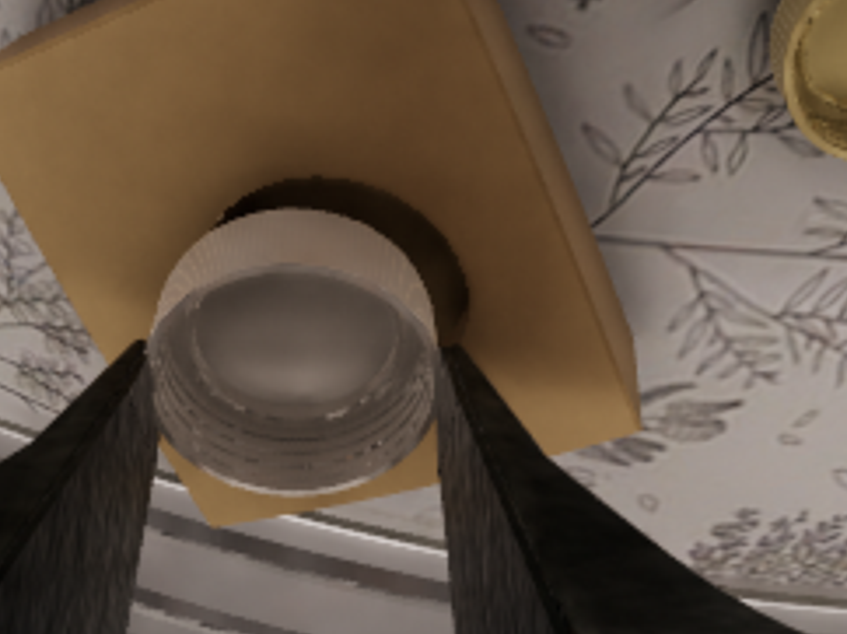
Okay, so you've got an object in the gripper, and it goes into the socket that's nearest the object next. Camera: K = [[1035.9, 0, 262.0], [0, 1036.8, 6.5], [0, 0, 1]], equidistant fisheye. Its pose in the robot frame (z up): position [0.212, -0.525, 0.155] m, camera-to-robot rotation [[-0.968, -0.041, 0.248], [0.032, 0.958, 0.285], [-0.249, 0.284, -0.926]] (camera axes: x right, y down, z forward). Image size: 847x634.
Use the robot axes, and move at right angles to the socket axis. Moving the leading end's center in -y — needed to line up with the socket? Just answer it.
yes

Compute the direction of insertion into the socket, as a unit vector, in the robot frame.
[0.00, 0.00, -1.00]

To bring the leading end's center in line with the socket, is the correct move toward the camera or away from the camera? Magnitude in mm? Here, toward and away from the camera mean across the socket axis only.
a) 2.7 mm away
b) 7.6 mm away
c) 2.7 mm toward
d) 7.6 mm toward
c

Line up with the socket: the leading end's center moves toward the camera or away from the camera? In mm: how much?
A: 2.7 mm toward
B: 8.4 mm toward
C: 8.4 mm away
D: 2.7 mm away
A

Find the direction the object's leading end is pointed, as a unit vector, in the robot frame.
[0.19, -0.01, -0.98]

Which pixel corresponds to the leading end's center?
(295, 321)

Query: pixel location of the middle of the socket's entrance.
(330, 300)

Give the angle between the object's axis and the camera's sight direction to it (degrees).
35

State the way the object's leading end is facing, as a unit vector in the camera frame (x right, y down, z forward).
[0.06, -0.30, 0.95]

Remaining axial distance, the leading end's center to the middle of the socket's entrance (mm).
4.4 mm

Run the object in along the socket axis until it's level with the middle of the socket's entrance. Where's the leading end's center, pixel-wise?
(302, 305)

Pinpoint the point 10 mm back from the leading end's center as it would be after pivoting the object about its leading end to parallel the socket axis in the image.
(279, 360)
